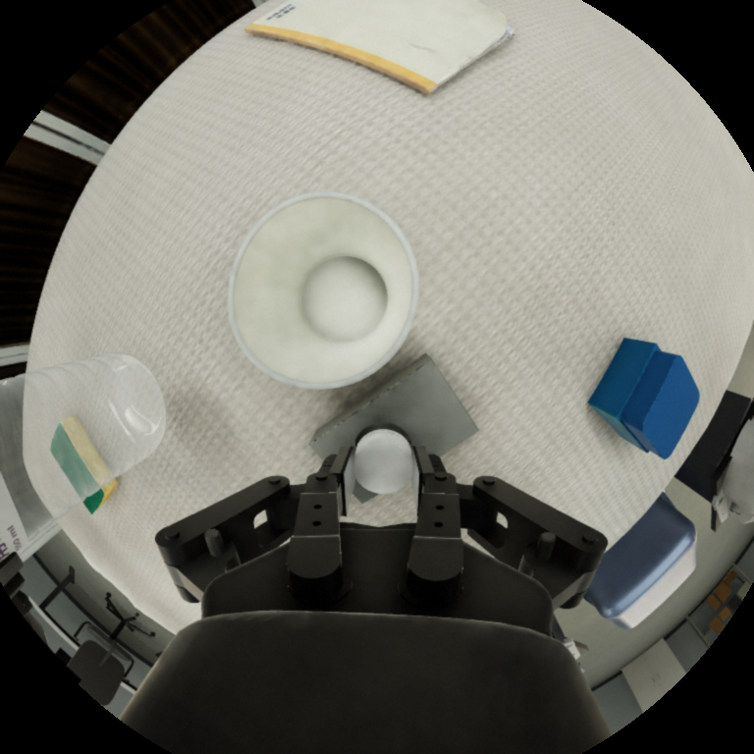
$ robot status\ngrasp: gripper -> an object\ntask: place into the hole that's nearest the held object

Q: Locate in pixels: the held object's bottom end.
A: (383, 455)

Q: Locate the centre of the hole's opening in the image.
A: (383, 449)

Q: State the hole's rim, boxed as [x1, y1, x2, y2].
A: [353, 422, 412, 474]

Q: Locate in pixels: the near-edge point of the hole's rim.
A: (382, 422)

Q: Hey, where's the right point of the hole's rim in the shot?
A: (412, 449)

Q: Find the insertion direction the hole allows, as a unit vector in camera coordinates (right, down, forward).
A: [0.02, -0.21, 0.98]

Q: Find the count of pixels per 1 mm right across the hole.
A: 1.7

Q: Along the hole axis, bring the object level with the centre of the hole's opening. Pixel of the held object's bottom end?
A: (383, 449)

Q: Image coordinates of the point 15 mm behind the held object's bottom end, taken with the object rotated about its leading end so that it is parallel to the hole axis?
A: (383, 467)

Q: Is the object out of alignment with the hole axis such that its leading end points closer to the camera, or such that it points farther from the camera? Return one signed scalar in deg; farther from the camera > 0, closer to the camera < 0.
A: 2

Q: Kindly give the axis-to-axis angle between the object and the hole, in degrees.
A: 2 degrees
